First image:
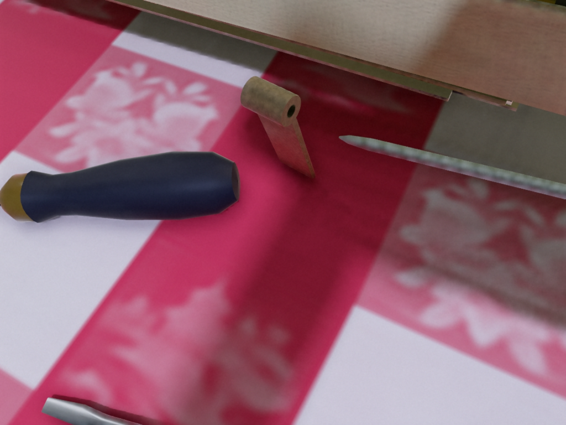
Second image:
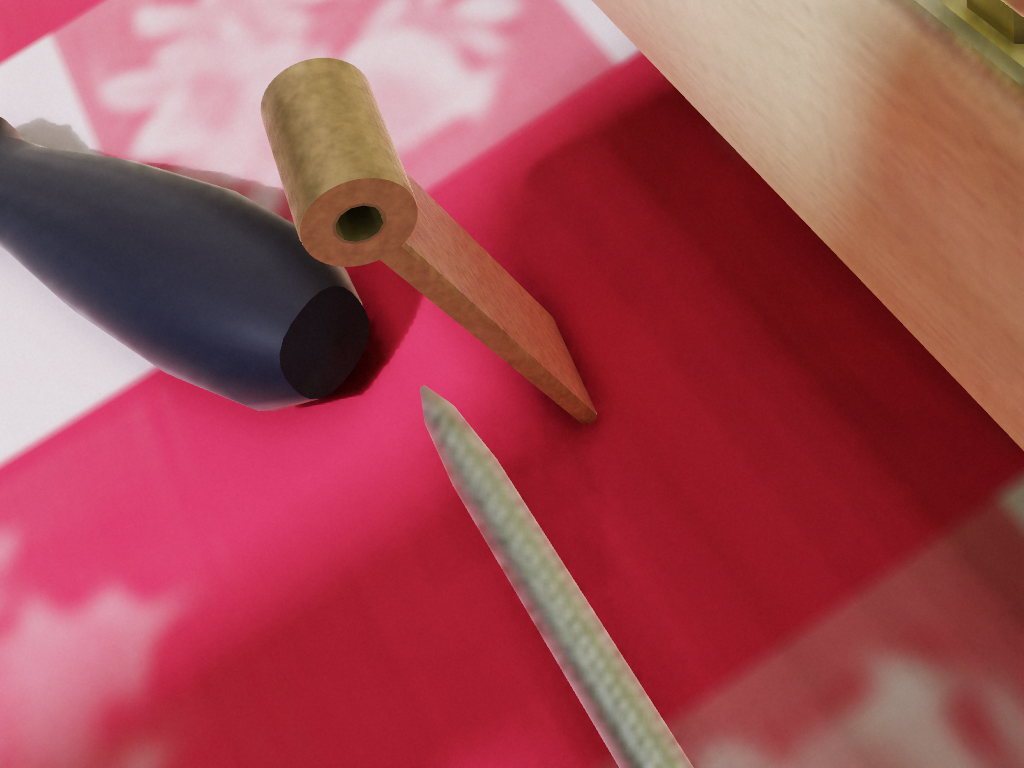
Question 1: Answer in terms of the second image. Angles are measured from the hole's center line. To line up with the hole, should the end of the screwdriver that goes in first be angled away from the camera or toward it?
toward
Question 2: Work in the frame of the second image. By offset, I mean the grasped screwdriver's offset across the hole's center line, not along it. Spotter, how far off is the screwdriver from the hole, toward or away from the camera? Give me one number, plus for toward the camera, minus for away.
-2 mm
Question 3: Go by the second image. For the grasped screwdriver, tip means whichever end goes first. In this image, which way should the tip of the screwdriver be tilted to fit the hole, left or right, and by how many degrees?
Right, 9 degrees
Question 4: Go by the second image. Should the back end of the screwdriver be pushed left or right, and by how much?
Left, 9°
